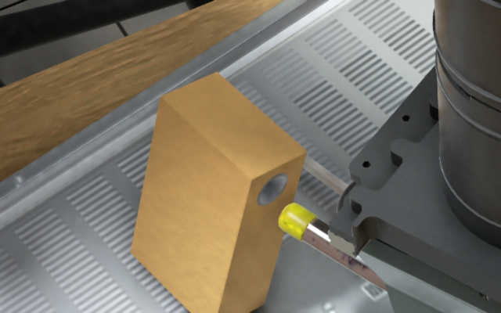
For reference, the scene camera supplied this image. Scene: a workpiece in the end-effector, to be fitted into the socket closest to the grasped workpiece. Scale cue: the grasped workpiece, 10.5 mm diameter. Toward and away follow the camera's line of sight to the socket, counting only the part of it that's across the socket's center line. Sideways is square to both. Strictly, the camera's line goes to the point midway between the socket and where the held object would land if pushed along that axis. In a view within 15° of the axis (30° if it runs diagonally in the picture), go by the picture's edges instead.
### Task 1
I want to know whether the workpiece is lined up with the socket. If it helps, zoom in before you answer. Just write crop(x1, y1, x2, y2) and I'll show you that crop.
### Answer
crop(230, 133, 410, 313)
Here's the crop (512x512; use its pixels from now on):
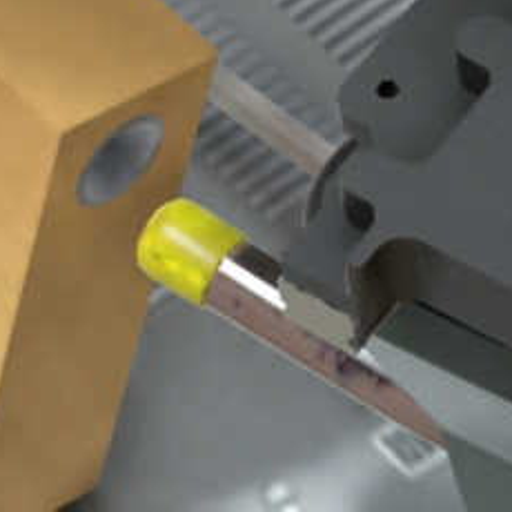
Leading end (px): (155, 229)
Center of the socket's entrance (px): (120, 160)
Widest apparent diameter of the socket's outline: 96 px
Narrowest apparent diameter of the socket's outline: 42 px
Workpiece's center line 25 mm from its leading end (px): (324, 334)
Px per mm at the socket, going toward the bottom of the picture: 8.3
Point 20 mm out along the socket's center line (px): (232, 262)
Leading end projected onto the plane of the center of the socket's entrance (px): (105, 183)
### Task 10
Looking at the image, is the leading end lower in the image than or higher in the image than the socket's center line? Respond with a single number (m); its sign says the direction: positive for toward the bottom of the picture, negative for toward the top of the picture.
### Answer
0.003
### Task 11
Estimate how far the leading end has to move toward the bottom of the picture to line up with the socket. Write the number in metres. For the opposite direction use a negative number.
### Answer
-0.003
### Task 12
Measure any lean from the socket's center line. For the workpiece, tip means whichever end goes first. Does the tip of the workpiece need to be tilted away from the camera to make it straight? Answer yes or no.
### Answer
yes
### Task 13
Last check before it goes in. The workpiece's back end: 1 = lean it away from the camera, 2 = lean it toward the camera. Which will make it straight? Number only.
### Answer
2
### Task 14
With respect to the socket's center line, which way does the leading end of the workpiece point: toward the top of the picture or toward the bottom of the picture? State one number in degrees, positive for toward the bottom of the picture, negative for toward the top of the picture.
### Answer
10
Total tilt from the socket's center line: 12 degrees
